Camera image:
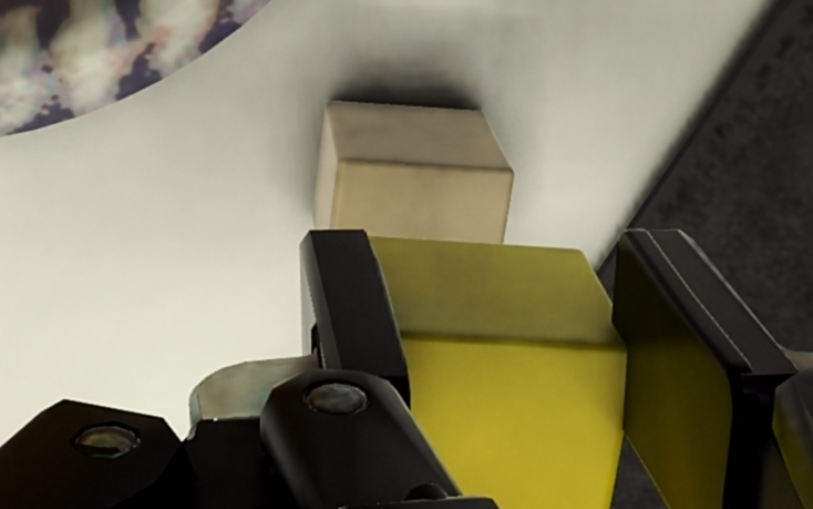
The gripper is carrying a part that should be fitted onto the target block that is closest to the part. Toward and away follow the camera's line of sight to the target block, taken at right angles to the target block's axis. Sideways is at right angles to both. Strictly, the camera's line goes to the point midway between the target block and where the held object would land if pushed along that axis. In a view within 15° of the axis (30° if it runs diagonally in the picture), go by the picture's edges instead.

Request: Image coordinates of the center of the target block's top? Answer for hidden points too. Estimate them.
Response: (418, 232)
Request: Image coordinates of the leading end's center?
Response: (448, 347)
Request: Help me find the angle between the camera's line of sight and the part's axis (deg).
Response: 28°
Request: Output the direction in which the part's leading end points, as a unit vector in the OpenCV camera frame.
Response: [-0.02, -0.31, 0.95]
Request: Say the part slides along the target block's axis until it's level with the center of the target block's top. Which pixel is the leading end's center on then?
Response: (398, 217)
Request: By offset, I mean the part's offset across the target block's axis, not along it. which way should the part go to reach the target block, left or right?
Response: right
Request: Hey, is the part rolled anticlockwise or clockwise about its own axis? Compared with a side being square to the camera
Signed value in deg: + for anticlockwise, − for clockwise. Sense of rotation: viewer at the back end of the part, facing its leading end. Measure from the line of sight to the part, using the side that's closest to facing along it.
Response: -27
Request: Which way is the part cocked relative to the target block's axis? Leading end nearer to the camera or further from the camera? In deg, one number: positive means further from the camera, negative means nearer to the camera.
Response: 1
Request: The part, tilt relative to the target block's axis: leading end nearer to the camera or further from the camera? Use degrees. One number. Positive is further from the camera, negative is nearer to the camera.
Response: 1
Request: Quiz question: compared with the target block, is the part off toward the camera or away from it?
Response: Toward it
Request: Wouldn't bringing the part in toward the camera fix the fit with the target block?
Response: No
